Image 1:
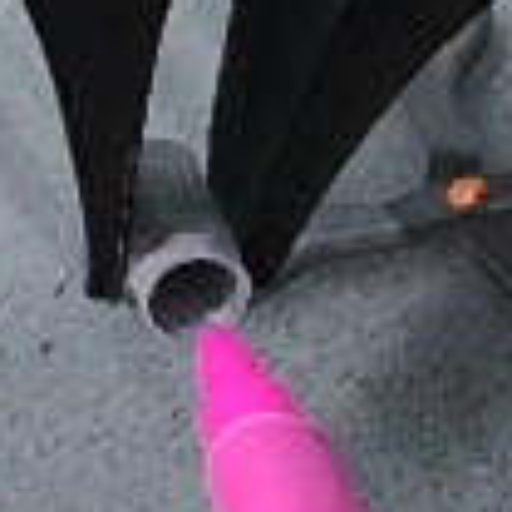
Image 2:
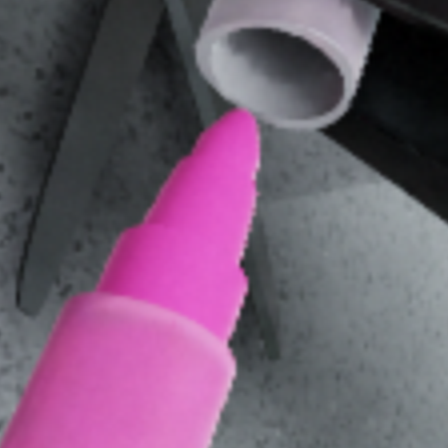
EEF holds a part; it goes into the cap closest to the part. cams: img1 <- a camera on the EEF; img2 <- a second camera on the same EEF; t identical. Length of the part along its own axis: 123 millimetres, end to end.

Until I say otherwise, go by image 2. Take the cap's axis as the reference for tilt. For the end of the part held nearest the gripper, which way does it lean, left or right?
left
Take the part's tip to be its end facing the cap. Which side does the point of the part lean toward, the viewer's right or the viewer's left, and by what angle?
The viewer's right, 2°
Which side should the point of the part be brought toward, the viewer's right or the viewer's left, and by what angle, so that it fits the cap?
The viewer's left, 2°
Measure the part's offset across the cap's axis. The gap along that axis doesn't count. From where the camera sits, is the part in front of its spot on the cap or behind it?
behind
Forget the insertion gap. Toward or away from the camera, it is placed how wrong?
Too far away from the camera
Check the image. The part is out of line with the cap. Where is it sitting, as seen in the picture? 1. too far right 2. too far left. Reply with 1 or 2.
2
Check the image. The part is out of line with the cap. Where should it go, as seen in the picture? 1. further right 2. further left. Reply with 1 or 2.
1
